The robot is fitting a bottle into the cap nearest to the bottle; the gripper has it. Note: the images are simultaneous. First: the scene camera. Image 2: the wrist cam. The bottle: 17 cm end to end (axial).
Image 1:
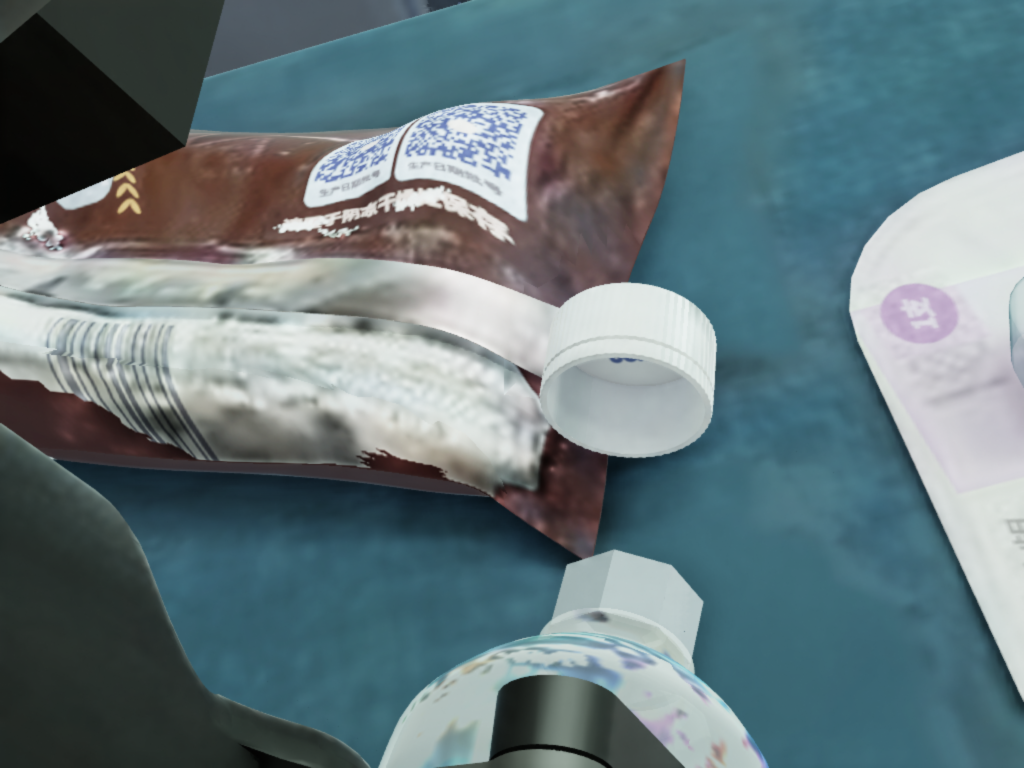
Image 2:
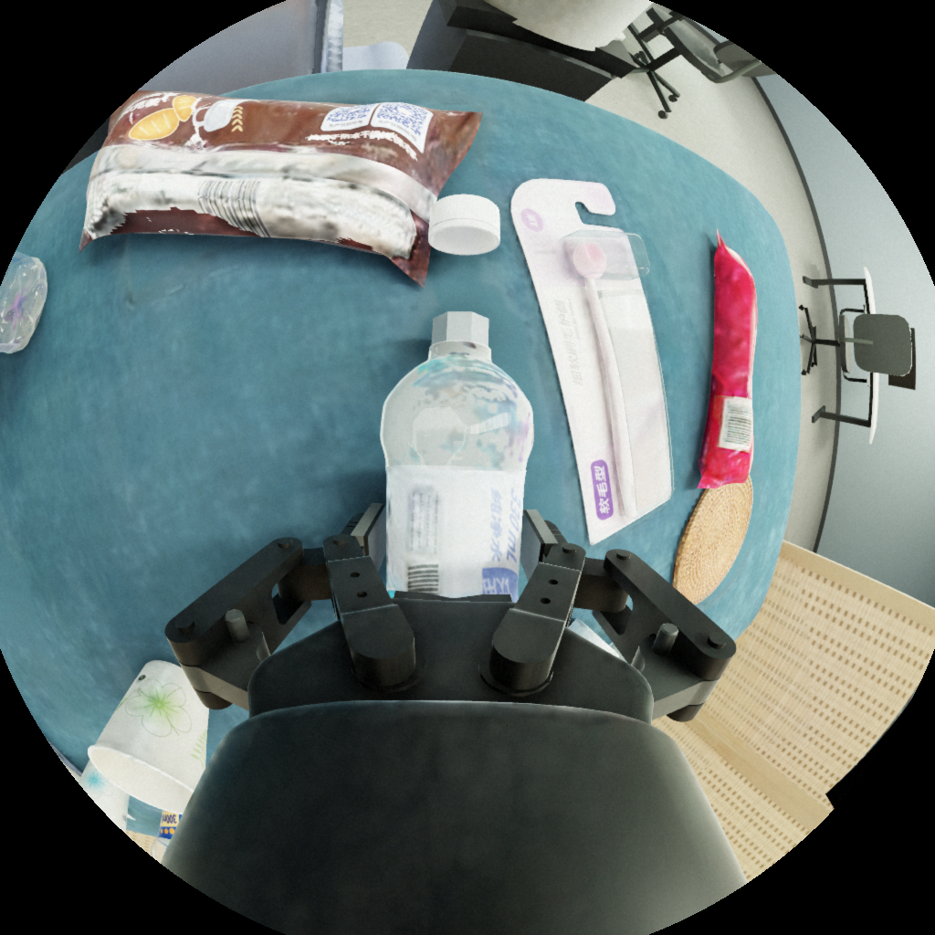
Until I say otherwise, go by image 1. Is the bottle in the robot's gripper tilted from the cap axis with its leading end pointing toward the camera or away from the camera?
Away

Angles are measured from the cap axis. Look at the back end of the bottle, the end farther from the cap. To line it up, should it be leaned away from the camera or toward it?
Away

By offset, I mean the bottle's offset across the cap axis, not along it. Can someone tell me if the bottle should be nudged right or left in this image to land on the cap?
It should be nudged left.

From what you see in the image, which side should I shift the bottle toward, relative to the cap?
The left
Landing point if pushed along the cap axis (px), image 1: (647, 429)
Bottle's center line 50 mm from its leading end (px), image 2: (456, 438)
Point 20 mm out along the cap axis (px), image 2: (462, 283)
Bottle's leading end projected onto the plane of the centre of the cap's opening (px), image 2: (463, 248)
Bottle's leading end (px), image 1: (629, 600)
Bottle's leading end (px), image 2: (461, 322)
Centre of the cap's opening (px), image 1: (625, 407)
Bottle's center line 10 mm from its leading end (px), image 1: (618, 647)

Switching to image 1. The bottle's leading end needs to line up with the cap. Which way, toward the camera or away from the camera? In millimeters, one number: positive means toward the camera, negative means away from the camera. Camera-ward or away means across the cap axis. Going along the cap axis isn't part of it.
5.8

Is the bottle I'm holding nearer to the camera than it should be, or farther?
It's farther than it should be.
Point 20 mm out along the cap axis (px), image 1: (615, 501)
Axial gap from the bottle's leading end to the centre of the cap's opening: 35.6 mm
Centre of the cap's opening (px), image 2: (464, 241)
